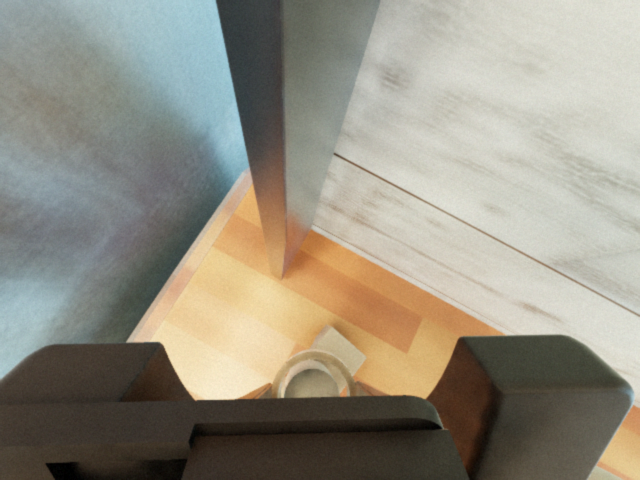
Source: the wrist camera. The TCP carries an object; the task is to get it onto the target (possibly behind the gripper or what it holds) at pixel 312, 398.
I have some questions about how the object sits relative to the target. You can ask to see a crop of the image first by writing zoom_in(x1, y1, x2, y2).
zoom_in(230, 310, 390, 470)
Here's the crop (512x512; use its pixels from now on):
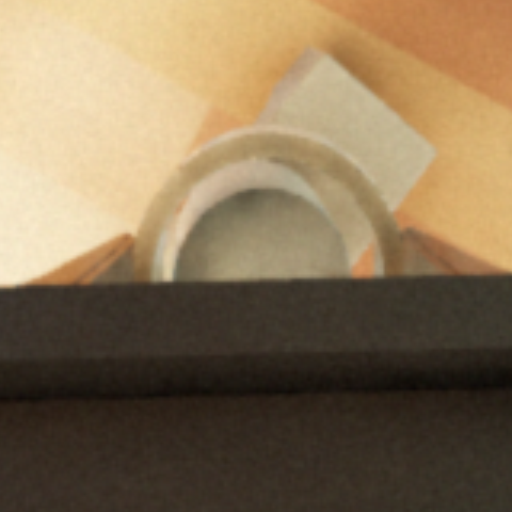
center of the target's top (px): [263, 284]
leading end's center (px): [268, 259]
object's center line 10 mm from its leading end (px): [268, 273]
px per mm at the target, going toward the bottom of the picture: 6.8
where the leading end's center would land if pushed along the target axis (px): [267, 253]
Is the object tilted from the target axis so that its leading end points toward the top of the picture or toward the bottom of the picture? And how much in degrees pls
down, 3°
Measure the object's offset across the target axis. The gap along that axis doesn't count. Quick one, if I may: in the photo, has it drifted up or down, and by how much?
Up, 4 mm
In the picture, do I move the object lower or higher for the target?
Move it lower in the picture.
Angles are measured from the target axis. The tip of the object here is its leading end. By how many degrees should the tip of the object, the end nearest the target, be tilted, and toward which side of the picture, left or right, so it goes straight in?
4° to the left
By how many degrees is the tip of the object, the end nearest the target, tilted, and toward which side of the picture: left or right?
4° to the right
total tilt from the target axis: 5°
